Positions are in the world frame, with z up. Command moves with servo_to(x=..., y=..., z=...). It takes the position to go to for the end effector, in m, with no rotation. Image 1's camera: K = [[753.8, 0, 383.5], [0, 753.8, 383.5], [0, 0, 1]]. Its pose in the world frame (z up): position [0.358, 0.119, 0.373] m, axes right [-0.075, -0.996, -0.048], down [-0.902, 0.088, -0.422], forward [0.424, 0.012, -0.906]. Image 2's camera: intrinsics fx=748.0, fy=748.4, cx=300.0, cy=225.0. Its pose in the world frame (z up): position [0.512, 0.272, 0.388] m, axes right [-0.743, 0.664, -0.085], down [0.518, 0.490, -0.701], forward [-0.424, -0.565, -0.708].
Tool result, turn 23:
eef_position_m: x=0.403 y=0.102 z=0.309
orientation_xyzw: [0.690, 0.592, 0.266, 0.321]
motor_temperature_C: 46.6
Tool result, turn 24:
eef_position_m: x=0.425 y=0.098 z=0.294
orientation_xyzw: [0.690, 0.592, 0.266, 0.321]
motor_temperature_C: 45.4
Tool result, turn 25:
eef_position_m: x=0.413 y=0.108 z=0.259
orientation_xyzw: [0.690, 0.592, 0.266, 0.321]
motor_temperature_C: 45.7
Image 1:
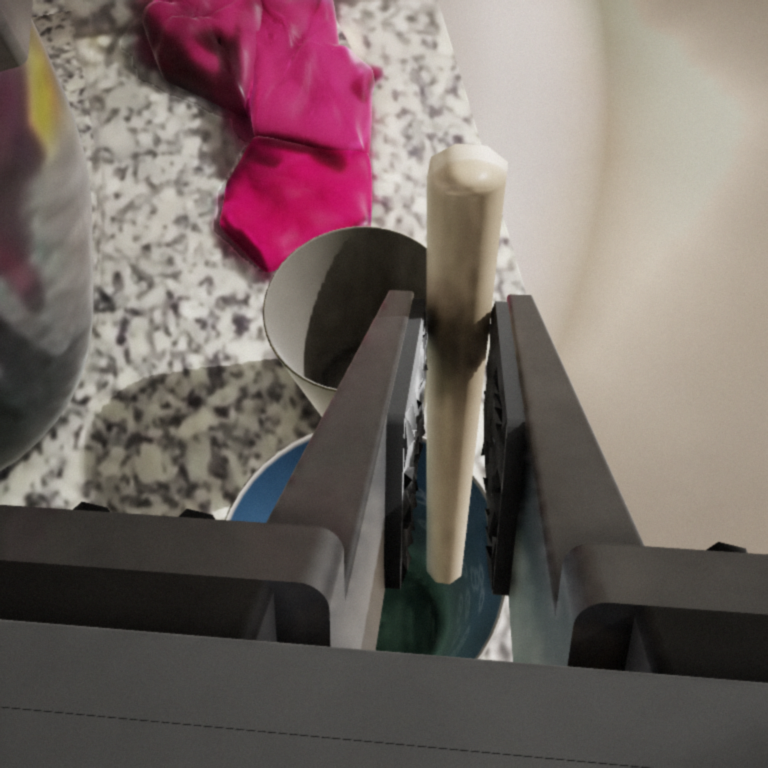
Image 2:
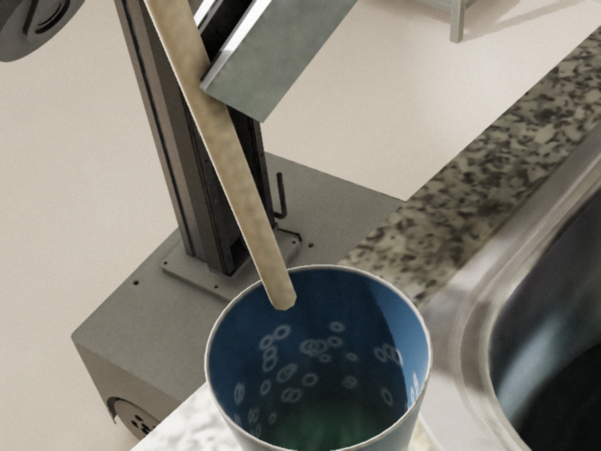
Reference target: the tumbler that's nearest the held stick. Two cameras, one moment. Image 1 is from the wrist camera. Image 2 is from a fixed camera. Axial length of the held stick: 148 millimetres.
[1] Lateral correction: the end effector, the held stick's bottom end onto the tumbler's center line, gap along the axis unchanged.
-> servo_to(x=0.418, y=0.133, z=0.259)
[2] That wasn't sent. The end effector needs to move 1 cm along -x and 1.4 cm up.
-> servo_to(x=0.403, y=0.108, z=0.273)
